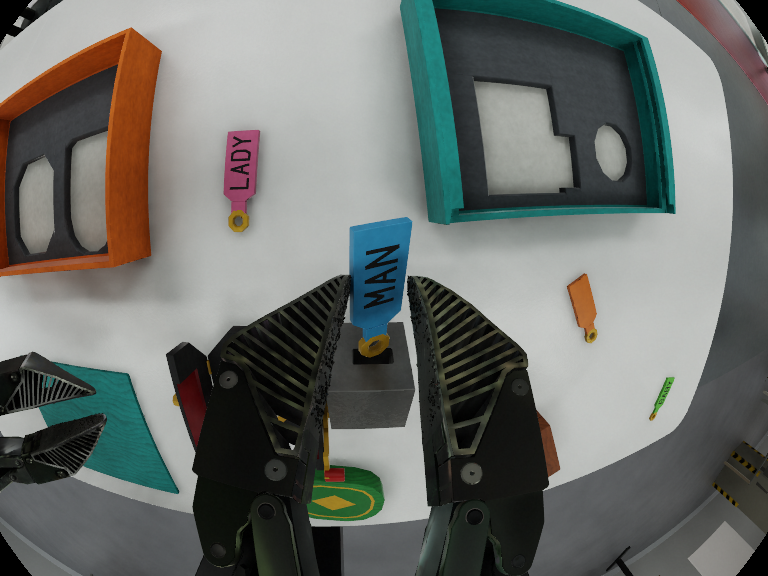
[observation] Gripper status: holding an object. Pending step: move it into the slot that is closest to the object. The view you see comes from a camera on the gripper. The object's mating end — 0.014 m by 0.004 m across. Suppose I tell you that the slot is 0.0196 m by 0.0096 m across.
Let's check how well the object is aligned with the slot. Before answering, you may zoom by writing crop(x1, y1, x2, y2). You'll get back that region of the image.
crop(310, 260, 450, 400)
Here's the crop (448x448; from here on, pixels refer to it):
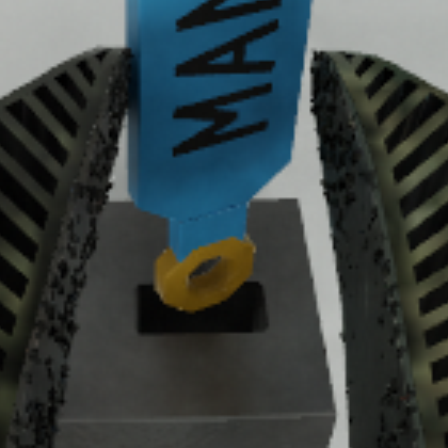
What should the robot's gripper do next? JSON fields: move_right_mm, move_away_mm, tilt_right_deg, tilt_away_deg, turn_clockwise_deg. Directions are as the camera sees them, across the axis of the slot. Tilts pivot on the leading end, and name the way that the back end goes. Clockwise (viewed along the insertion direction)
{"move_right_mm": -0.3, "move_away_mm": -0.6, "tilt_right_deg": 0, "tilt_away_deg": -1, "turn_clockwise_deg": 22}
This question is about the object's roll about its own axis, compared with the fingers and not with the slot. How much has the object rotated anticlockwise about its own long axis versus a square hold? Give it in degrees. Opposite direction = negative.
28
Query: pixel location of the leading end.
[202, 298]
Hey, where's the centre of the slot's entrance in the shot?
[200, 307]
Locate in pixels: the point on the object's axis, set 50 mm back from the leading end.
[221, 16]
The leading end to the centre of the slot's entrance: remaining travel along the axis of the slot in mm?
1.5 mm
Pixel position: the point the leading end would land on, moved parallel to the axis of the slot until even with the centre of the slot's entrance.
[202, 304]
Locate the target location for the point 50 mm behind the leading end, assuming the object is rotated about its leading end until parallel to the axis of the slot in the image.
[223, 19]
